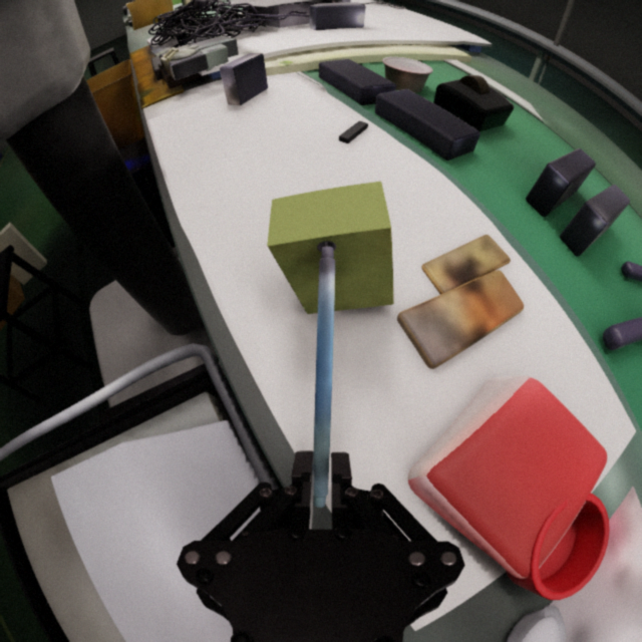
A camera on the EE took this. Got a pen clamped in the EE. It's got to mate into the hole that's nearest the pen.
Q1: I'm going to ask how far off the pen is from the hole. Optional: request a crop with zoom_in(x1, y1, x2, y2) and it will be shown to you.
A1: zoom_in(280, 200, 390, 310)
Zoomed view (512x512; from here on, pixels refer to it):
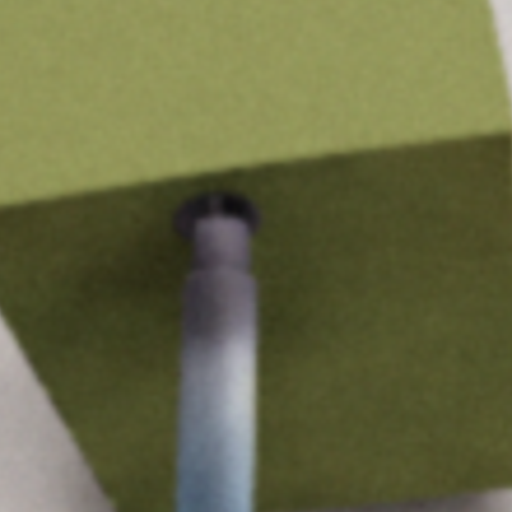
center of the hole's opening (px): (217, 220)
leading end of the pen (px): (222, 225)
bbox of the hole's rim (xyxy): [178, 195, 256, 244]
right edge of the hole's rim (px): (257, 219)
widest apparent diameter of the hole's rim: 78 px
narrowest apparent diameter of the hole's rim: 48 px
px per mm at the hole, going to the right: 9.0
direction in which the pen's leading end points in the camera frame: [0.03, -0.99, 0.10]
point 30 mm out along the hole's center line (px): (225, 453)
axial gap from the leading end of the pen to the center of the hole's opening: 2.9 mm
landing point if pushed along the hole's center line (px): (221, 205)

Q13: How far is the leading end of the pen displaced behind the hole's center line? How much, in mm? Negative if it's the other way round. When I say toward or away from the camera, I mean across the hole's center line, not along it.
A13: -2.7

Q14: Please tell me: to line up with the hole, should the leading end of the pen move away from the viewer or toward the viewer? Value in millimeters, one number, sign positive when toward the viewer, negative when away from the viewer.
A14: -2.7

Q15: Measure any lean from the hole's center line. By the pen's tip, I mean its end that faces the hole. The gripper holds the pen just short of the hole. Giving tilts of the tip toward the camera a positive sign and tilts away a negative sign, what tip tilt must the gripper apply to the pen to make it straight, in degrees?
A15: -19°

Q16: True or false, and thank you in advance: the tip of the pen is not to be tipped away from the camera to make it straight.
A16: False
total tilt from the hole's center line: 19°
